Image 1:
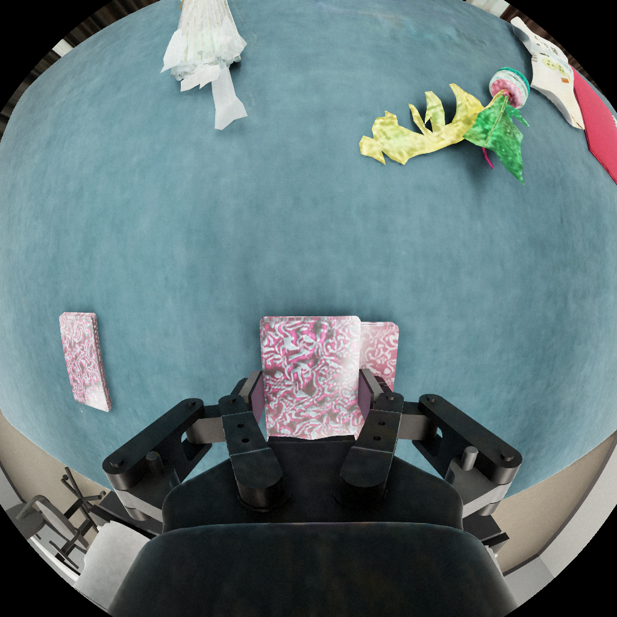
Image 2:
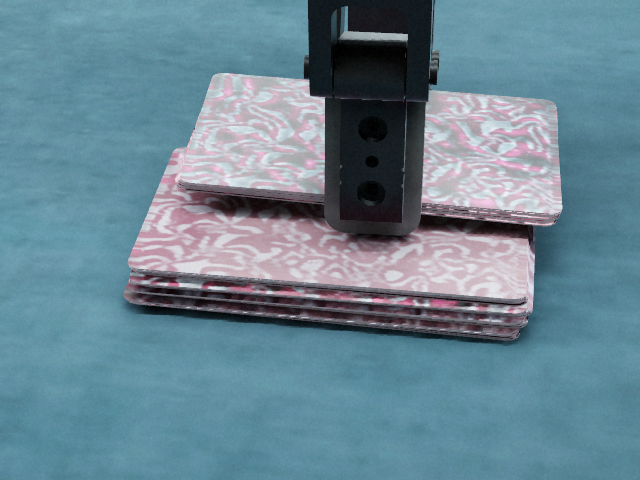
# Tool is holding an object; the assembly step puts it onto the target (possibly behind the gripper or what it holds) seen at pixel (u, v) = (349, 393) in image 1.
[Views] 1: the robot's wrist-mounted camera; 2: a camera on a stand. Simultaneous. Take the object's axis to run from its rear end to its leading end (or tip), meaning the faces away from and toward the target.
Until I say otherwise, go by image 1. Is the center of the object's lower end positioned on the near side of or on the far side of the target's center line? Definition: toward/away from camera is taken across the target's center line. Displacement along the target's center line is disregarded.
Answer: Near side

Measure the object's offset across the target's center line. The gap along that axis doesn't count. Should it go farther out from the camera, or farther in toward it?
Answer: Farther out from the camera, 10.0 mm.

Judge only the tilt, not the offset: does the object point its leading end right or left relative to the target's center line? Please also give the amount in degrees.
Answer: Left, 1°

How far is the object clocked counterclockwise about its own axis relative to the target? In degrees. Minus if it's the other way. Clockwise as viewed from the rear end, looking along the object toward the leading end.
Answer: 1

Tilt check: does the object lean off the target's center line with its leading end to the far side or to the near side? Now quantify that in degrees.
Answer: Far side, 2°

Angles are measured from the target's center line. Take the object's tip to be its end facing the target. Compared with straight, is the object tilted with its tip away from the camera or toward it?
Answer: It's tilted with its tip away from the camera.
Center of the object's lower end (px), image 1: (310, 389)
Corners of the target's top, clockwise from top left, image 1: (304, 324), (399, 325), (384, 445), (303, 447)
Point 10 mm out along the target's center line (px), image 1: (352, 400)
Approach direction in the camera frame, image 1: [0.02, -0.12, 0.99]
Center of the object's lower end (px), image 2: (373, 148)
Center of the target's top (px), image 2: (338, 216)
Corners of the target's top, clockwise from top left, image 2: (174, 143), (532, 170), (528, 301), (122, 268)
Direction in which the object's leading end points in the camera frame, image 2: [-0.05, 0.85, 0.53]
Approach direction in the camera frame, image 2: [-0.02, 0.85, 0.52]
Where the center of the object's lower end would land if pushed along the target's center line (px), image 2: (372, 167)
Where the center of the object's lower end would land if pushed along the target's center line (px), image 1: (310, 385)

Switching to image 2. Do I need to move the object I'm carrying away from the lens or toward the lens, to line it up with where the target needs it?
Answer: I need to move it toward the lens.
